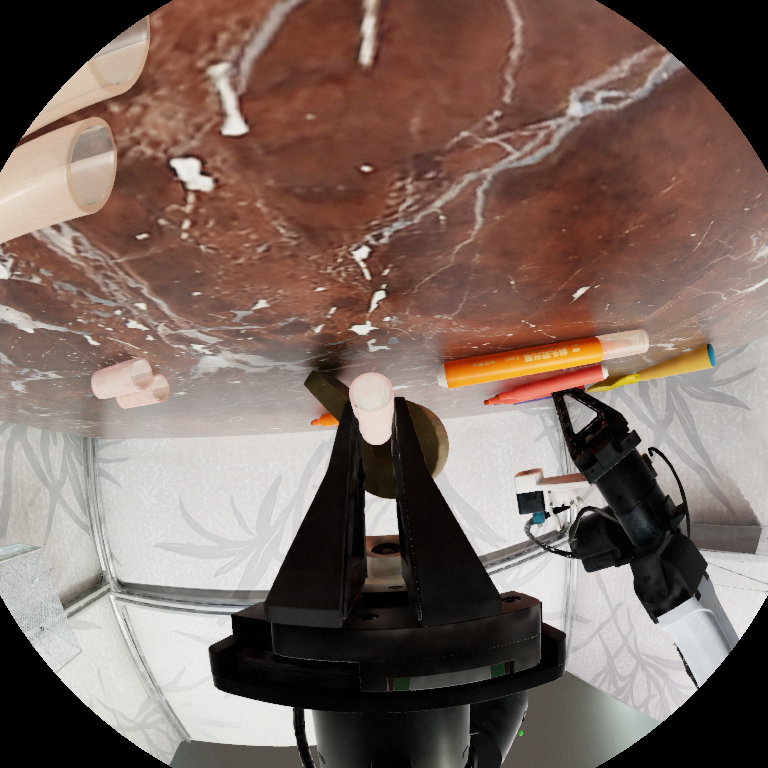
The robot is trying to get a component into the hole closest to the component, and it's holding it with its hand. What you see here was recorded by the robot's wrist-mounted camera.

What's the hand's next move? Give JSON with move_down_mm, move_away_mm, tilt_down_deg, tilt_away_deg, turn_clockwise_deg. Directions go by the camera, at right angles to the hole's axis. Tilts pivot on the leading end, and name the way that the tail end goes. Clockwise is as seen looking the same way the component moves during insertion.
{"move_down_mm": 8.8, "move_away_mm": -1.5, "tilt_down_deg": 18, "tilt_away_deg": 21, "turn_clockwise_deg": 0}
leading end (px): (376, 429)
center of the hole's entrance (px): (388, 448)
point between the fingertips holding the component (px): (375, 406)
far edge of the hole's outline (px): (372, 449)
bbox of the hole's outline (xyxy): [372, 432, 404, 465]
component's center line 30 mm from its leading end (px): (372, 399)
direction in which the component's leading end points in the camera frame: [0.03, 0.47, 0.88]
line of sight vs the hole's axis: 21 deg
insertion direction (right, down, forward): [0.37, 0.15, 0.92]
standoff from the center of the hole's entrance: 9 mm
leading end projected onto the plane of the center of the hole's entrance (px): (384, 429)
